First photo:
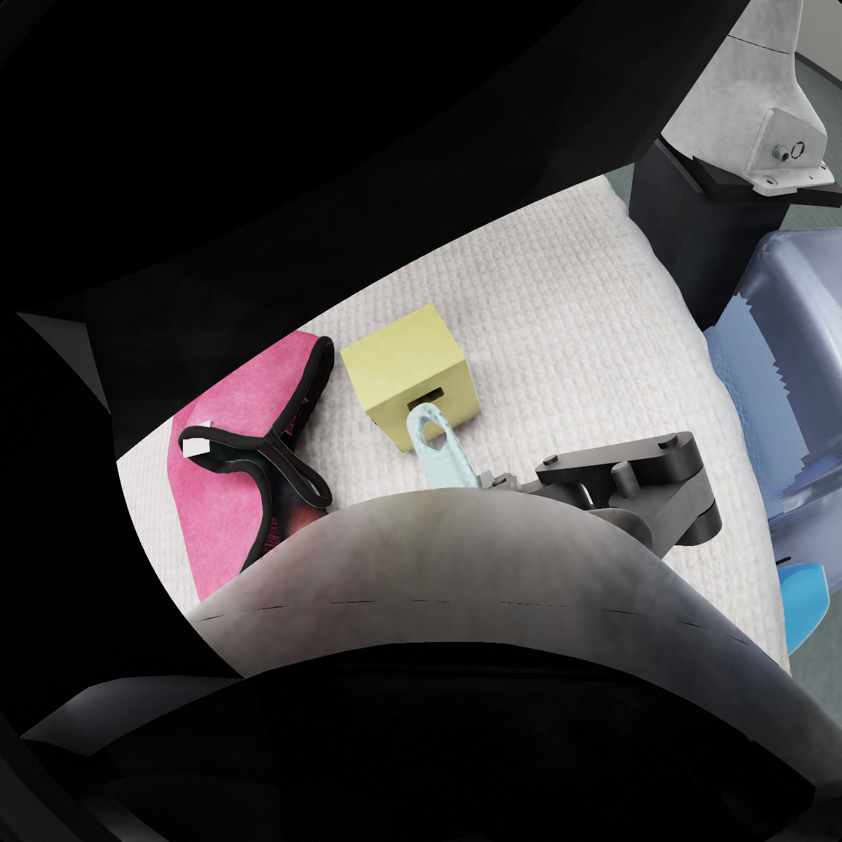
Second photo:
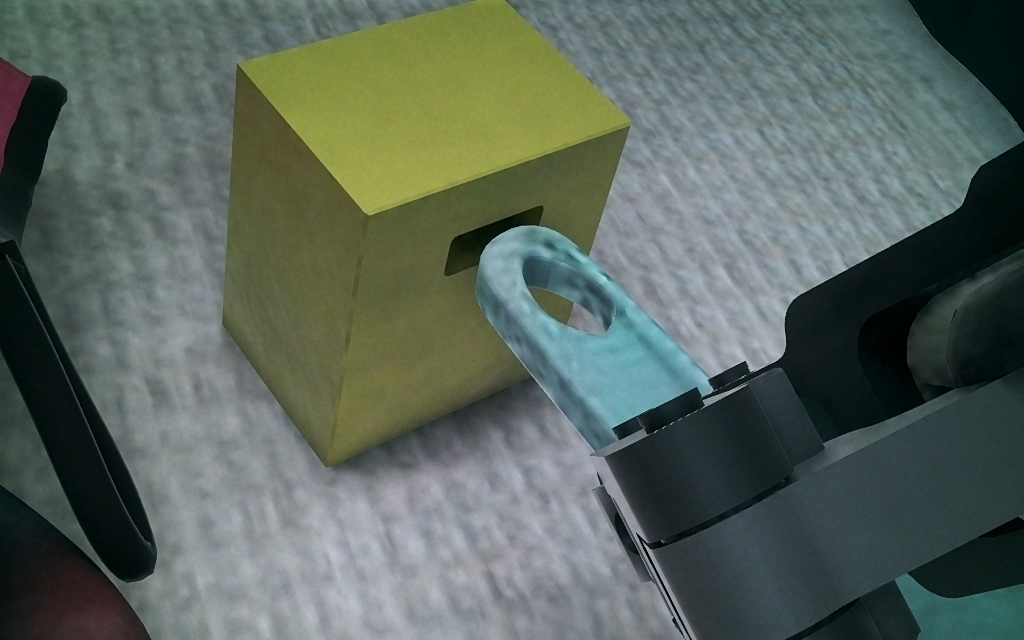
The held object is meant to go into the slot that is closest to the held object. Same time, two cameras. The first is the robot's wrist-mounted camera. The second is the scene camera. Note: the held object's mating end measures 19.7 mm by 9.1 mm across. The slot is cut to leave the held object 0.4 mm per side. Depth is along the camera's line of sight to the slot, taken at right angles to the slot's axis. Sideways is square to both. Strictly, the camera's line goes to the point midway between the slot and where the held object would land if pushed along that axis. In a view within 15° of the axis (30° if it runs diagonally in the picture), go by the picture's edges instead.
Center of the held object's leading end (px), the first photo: [420, 408]
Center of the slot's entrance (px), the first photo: [425, 399]
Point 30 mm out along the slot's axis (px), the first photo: [449, 447]
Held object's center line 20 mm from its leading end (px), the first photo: [435, 441]
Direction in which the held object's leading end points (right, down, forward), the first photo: [-0.37, -0.81, 0.46]
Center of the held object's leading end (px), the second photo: [502, 245]
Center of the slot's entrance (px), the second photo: [494, 240]
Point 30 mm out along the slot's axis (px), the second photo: [598, 354]
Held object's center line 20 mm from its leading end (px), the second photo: [572, 323]
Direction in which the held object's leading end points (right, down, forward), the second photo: [-0.58, -0.66, 0.49]
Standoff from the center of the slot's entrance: 6 mm
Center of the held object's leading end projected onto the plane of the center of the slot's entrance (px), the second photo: [481, 222]
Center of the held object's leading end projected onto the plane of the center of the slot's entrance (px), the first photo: [415, 398]
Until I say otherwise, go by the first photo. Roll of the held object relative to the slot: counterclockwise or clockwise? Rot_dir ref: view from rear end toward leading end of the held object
Counterclockwise
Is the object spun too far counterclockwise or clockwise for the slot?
Counterclockwise
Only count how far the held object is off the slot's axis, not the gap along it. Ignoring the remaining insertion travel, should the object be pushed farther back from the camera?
Yes.
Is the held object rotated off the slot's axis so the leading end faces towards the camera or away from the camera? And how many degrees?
1 degree away
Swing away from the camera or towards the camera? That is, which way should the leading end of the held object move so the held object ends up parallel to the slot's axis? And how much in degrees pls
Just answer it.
1 degree towards
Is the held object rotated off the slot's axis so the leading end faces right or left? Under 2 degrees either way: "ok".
ok
